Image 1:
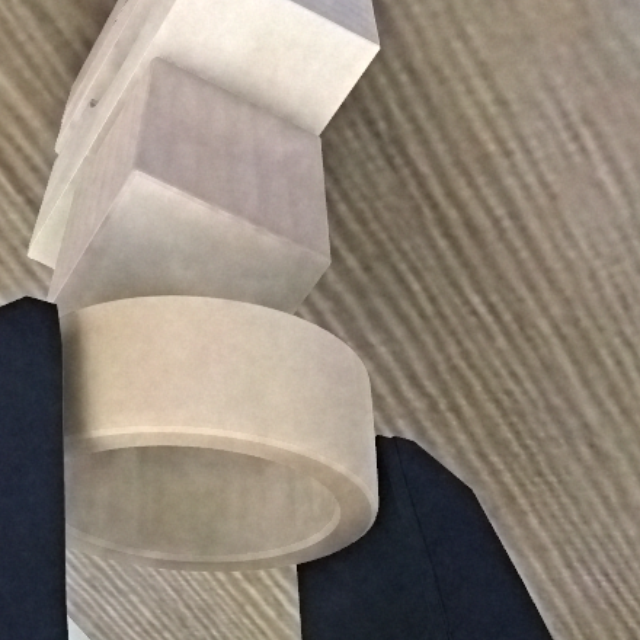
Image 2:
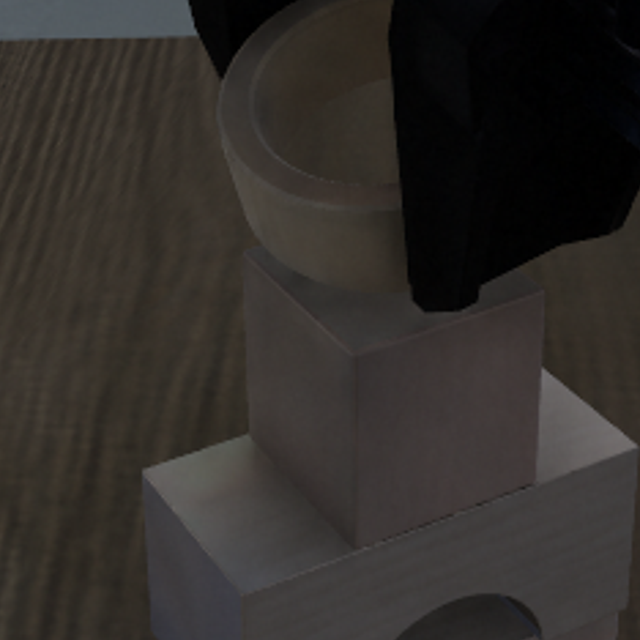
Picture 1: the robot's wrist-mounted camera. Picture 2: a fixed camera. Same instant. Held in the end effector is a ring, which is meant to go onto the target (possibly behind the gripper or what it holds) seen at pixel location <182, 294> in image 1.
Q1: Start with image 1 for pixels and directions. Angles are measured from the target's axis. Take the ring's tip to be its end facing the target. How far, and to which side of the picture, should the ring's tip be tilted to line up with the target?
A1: 2° to the right
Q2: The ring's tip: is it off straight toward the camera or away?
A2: Toward, by 20°.
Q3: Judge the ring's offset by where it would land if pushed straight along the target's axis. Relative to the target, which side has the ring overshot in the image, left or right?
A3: Right
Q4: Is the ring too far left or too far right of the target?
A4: right
